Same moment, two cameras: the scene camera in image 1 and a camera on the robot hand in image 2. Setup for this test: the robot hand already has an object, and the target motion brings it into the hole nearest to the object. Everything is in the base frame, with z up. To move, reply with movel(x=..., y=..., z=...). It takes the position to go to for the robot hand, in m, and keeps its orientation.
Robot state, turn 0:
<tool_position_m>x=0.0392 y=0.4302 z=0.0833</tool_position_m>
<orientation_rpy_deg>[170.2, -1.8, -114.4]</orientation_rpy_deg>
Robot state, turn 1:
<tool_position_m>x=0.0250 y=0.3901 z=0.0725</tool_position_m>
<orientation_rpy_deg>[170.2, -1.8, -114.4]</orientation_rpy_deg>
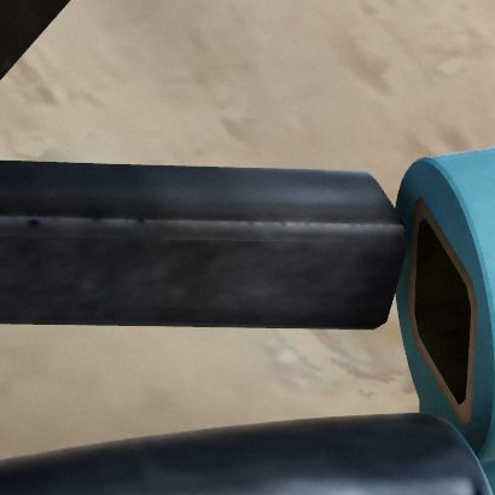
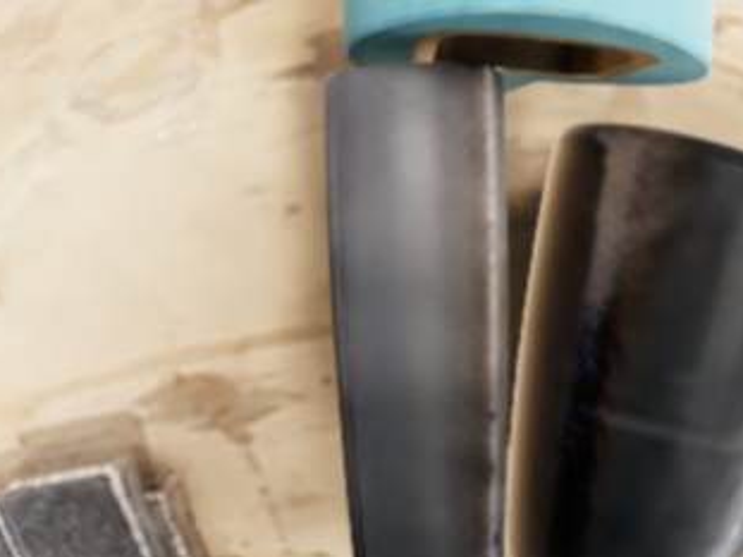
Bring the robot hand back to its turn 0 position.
movel(x=0.0392, y=0.4302, z=0.0833)
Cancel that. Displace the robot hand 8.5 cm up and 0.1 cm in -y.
movel(x=0.0250, y=0.3891, z=0.1575)
